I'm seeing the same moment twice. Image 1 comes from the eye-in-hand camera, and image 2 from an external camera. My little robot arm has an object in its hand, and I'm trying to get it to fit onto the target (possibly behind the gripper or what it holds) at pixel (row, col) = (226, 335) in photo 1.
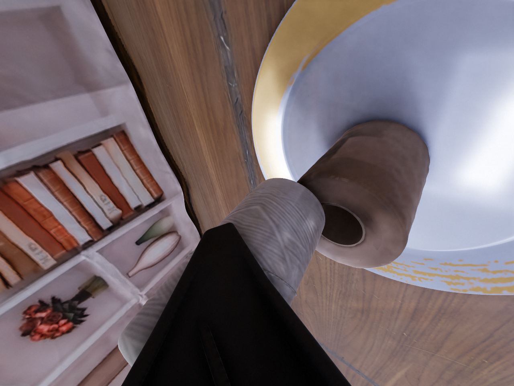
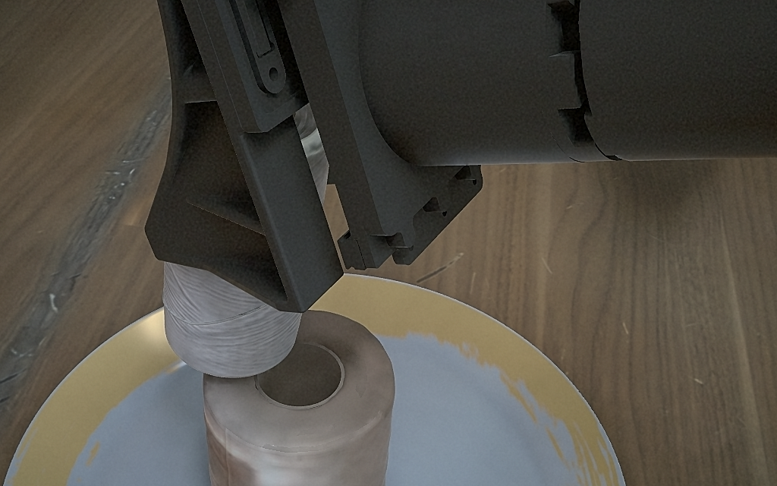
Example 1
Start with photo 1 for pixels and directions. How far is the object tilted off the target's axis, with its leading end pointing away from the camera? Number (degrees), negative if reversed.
3
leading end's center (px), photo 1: [289, 207]
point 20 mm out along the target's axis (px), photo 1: [321, 249]
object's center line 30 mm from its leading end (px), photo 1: [266, 240]
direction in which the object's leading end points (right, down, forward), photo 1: [0.52, -0.57, 0.64]
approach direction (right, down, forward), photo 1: [0.61, -0.55, 0.57]
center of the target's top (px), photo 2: [300, 372]
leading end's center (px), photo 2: [230, 332]
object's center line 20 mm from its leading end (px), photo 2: [235, 294]
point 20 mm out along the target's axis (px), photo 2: [300, 334]
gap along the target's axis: 0.65 cm
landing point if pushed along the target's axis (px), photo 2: [231, 344]
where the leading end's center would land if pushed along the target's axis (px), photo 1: [294, 201]

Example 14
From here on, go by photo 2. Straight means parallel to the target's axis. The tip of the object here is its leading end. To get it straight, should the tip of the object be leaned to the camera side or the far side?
Lean it 2° to the camera side.

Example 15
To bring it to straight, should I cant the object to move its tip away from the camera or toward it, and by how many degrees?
Tip toward the camera, 2°
